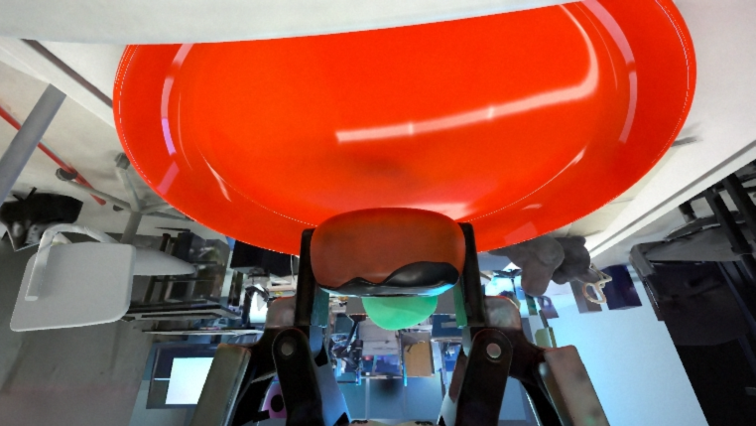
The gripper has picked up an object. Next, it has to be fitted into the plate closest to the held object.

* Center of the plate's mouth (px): x=391, y=202
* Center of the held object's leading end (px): x=386, y=225
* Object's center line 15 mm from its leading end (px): x=387, y=262
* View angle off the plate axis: 62 degrees
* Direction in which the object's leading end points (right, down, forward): [-0.01, -0.96, 0.28]
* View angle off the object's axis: 76 degrees
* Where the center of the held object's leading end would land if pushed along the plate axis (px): x=385, y=204
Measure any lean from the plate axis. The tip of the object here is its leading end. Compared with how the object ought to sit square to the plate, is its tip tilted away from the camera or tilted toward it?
Toward it
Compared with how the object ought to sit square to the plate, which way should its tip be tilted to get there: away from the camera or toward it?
Away from the camera
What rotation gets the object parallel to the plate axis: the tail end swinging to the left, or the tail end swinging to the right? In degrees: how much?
0 degrees
